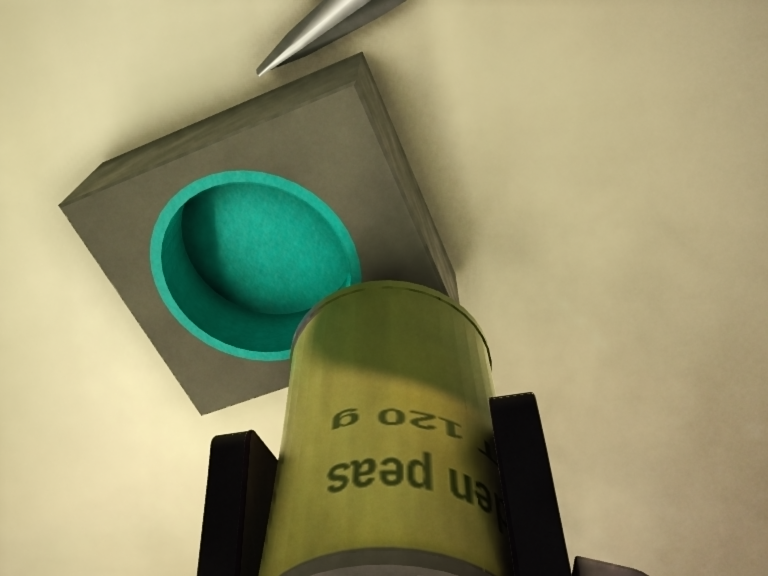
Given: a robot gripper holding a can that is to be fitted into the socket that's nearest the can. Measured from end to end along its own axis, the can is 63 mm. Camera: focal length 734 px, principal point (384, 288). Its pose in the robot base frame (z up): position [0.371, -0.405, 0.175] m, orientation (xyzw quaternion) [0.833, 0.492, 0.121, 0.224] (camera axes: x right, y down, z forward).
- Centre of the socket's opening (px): (256, 272)
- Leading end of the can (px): (390, 364)
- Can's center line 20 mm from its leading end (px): (389, 434)
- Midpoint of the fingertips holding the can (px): (381, 430)
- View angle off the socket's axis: 30 degrees
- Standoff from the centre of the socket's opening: 20.0 mm
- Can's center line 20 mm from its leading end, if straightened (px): (389, 426)
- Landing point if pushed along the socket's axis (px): (391, 315)

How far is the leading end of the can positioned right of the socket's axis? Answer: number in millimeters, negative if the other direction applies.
32.4

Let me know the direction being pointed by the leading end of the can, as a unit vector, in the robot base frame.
[-0.09, 0.04, -1.00]

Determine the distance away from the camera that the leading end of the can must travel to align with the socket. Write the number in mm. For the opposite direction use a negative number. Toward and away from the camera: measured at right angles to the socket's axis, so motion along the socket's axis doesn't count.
-5.0

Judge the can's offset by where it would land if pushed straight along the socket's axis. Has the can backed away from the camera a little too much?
Yes

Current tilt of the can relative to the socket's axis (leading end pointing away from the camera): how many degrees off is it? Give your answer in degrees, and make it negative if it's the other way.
-5

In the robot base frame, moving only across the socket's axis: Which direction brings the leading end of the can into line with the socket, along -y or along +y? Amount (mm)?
21.5 mm -y

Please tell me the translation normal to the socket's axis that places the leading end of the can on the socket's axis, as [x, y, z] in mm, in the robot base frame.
[-24.8, -21.5, 0.0]
